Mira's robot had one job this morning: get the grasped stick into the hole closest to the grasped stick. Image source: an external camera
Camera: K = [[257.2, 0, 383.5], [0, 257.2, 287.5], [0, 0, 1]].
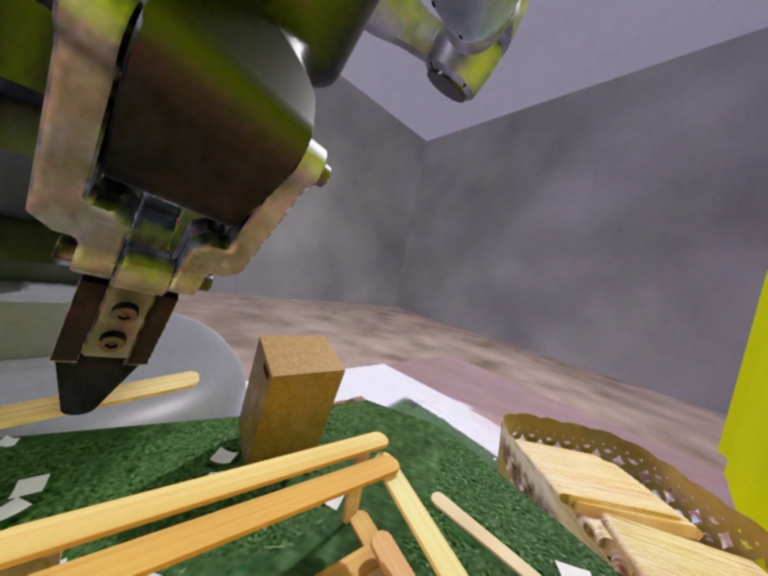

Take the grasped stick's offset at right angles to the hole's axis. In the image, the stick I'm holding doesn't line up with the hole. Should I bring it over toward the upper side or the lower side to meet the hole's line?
upper
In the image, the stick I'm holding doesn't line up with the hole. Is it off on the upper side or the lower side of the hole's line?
lower
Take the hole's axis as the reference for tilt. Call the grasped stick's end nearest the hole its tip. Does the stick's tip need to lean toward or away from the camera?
It needs to lean away from the camera.
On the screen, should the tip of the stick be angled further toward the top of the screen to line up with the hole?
No
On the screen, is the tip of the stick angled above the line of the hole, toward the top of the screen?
Yes
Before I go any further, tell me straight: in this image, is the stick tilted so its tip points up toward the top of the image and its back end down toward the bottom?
Yes
